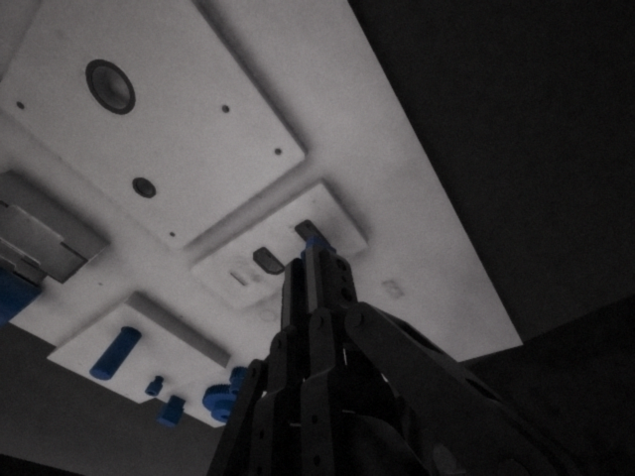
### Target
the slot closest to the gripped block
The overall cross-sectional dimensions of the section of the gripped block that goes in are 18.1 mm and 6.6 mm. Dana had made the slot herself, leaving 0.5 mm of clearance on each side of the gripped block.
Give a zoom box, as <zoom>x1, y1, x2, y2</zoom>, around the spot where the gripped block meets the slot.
<zoom>290, 180, 390, 280</zoom>
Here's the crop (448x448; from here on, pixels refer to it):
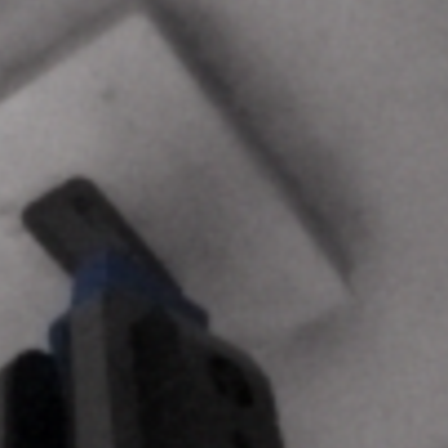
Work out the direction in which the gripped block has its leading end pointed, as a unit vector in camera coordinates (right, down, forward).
[0.06, -0.66, 0.75]
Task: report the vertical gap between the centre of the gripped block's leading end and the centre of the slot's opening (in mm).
7.8
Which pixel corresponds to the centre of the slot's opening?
[102, 256]
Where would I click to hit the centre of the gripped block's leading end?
[143, 291]
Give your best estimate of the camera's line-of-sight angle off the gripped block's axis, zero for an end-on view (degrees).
43
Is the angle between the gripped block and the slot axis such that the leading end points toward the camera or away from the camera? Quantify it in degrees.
7° toward
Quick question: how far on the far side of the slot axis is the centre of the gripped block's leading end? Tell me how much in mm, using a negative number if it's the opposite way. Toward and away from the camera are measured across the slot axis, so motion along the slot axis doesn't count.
-0.7
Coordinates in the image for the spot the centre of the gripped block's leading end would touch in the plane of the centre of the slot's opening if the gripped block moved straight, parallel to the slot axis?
[146, 257]
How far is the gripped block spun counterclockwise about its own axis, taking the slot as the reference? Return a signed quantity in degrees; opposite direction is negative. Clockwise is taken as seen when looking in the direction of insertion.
12
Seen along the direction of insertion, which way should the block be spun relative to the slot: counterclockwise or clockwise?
It should be spun clockwise.
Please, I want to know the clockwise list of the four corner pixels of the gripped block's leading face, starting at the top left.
[74, 268], [108, 240], [210, 313], [176, 338]
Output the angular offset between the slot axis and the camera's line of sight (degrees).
35
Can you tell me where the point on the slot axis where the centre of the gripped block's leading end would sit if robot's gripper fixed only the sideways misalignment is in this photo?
[97, 289]
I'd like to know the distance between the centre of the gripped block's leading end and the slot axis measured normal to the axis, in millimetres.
6.0
